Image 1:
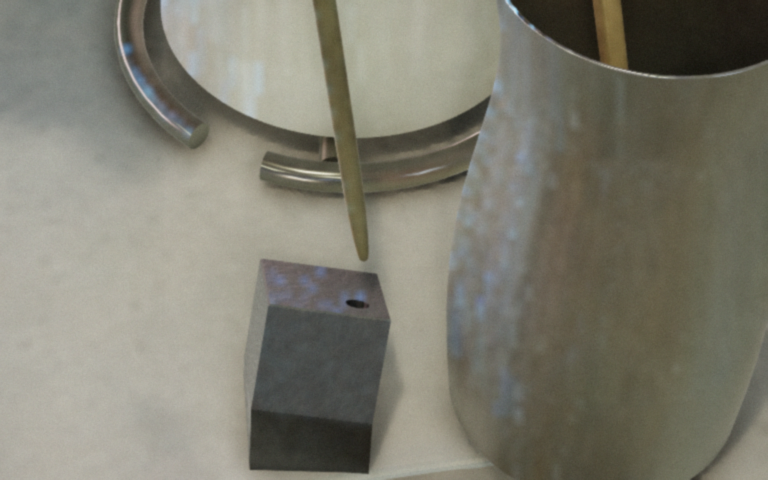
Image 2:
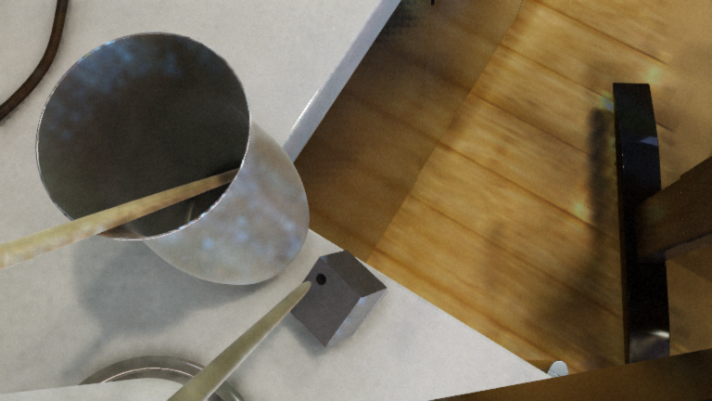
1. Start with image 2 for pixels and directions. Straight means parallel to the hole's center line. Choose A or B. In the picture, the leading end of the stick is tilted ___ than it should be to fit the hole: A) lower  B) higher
B
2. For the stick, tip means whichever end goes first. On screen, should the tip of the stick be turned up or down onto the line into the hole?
down
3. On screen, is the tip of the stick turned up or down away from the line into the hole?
up
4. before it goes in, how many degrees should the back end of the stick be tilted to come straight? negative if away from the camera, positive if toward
-23°
